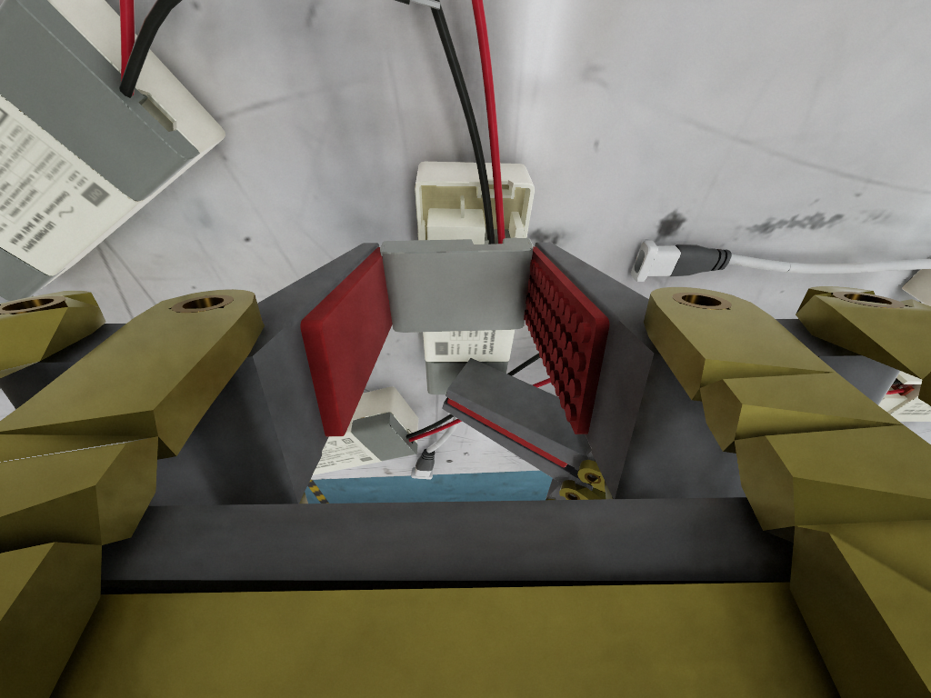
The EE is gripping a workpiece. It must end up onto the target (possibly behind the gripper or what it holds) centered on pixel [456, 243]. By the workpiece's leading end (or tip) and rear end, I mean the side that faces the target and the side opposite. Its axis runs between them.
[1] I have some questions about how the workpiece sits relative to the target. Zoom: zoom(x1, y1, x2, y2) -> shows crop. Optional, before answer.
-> zoom(380, 200, 540, 360)
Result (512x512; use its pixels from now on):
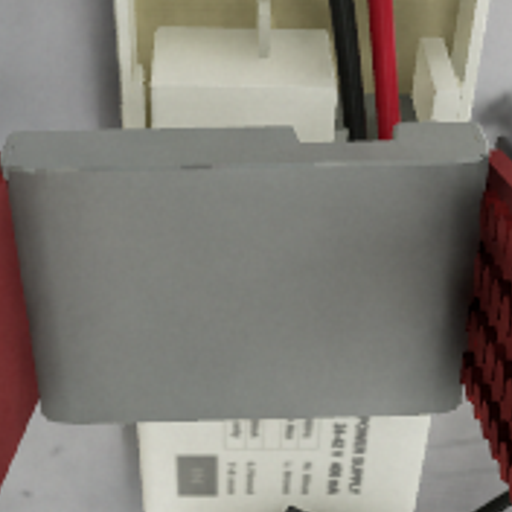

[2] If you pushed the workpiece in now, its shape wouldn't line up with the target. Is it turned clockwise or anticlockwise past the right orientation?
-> It's turned anticlockwise past it.

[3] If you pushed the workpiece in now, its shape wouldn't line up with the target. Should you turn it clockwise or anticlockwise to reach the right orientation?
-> Turn it clockwise.

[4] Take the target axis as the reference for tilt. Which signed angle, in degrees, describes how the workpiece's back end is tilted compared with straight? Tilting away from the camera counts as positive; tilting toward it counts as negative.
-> -7°

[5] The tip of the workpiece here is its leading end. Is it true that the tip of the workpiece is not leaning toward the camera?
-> Yes

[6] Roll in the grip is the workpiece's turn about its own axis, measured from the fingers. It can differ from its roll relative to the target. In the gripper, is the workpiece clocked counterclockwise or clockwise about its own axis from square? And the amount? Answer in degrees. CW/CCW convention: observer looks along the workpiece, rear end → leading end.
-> Counterclockwise, 1°

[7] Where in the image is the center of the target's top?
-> [243, 139]

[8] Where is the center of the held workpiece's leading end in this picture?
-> [247, 228]

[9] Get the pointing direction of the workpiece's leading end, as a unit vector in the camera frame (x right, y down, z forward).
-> [-0.03, -0.62, 0.79]

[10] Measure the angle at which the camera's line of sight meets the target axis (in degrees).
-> 29°

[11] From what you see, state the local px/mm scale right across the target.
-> 9.1

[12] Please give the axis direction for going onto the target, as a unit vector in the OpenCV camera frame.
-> [-0.03, -0.71, 0.70]

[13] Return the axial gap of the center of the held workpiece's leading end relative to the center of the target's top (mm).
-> 18 mm

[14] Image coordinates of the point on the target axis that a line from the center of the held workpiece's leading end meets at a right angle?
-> [246, 232]

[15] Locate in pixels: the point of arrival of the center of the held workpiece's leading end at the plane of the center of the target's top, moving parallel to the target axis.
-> [244, 135]
